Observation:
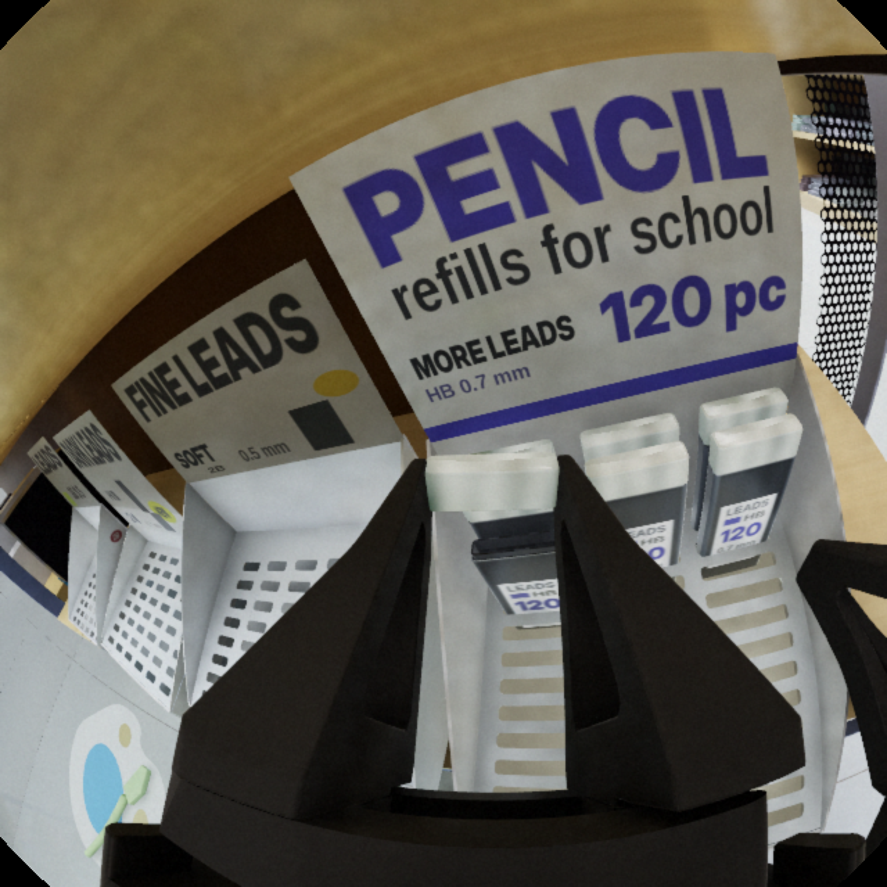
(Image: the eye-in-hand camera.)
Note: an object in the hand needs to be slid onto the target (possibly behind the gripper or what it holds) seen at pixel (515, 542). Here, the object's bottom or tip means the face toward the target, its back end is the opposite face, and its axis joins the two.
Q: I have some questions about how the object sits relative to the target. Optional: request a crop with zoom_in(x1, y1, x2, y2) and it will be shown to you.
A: zoom_in(380, 400, 630, 650)
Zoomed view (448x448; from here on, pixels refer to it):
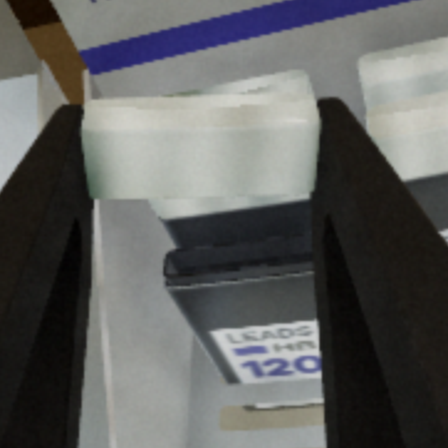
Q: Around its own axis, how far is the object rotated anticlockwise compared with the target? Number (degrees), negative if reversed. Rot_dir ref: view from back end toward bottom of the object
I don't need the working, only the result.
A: 6
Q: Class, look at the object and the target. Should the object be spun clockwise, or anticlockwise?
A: clockwise
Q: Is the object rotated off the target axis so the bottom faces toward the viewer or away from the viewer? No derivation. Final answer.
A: Toward
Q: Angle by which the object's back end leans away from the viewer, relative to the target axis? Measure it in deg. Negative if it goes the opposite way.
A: 6
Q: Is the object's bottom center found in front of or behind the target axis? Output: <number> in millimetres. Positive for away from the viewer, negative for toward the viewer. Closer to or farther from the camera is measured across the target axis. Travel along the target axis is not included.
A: -9.4
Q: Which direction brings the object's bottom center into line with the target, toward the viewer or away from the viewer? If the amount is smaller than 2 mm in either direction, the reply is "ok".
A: Away
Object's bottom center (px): (201, 180)
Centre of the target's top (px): (242, 255)
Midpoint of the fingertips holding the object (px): (200, 130)
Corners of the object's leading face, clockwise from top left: (92, 165), (310, 159), (317, 195), (85, 201)
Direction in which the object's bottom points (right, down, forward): [0.09, 0.86, 0.50]
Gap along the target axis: 32.6 mm
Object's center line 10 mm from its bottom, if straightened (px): (179, 133)
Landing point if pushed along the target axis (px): (253, 297)
